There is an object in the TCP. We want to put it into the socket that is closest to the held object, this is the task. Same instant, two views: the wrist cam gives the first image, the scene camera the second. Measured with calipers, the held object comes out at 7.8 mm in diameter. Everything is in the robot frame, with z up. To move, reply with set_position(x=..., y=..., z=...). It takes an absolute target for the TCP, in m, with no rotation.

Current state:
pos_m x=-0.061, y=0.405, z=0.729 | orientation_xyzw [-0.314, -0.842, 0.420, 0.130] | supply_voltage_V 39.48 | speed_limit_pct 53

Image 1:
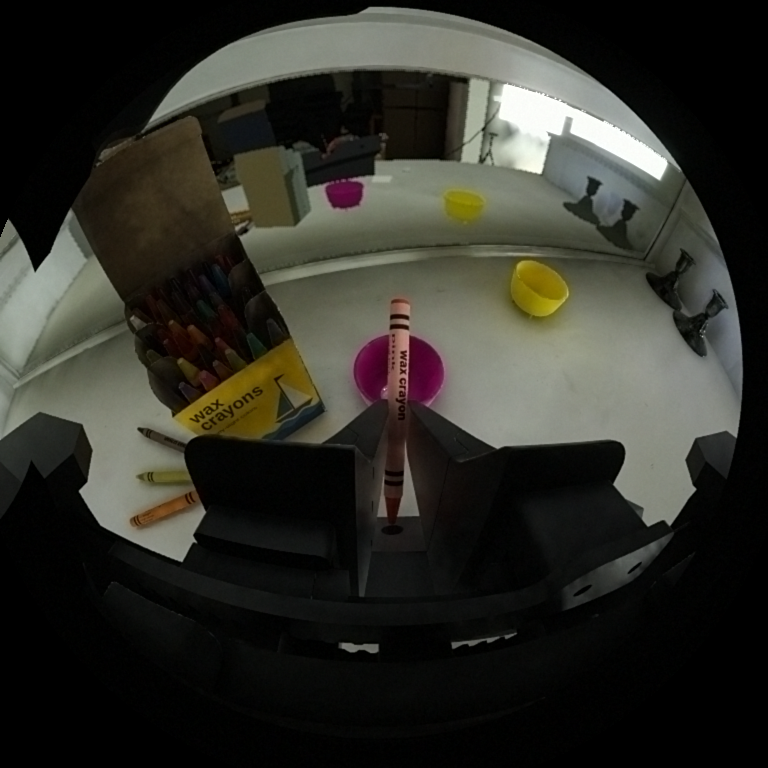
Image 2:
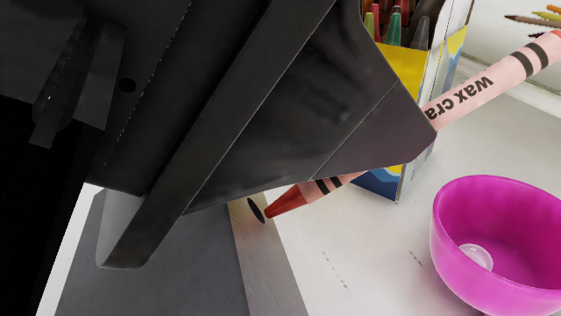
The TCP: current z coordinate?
0.729
